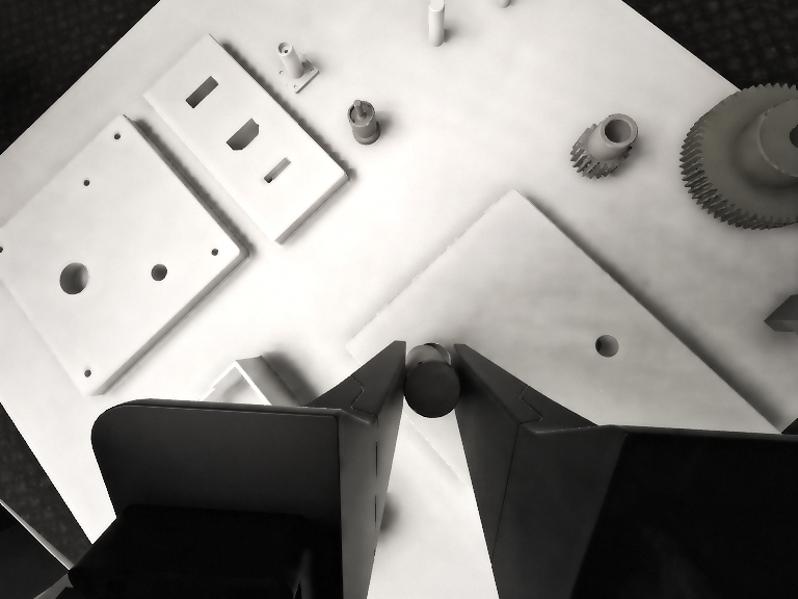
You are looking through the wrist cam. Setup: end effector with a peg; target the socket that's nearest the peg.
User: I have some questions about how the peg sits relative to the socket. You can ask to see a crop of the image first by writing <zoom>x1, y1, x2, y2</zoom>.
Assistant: <zoom>360, 320, 470, 430</zoom>
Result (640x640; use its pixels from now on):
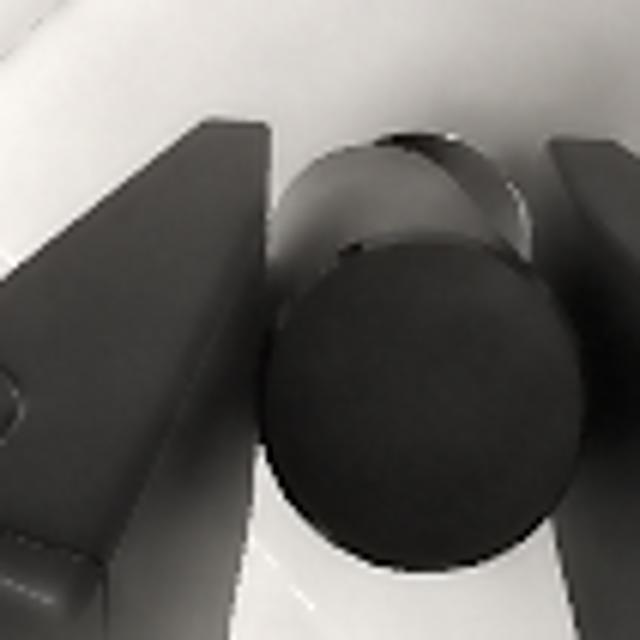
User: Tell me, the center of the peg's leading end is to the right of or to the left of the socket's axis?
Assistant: Left
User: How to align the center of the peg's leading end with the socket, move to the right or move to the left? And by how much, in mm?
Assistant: Right, 3.4 mm
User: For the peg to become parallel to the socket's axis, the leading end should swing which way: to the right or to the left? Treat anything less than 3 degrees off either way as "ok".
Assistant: Right
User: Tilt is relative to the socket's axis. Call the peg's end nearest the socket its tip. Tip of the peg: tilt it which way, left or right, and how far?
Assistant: 4° to the right
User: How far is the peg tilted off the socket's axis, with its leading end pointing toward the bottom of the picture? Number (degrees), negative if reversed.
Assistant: -2
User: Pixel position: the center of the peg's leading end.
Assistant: (372, 253)
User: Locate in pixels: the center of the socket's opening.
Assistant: (418, 246)
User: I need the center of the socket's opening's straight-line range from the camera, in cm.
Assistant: 14.3 cm
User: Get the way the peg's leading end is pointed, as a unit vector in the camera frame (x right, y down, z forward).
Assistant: [0.03, 0.06, 1.00]
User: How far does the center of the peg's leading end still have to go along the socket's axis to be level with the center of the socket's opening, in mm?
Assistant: Unclear when looking along the axis: probably 0 to 6 mm. A look from the side would help.
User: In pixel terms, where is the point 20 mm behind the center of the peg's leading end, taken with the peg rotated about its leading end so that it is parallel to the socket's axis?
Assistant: (363, 285)
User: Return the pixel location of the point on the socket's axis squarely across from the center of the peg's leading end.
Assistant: (418, 250)
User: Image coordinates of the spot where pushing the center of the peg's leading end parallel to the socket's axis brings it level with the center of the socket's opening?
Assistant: (373, 249)
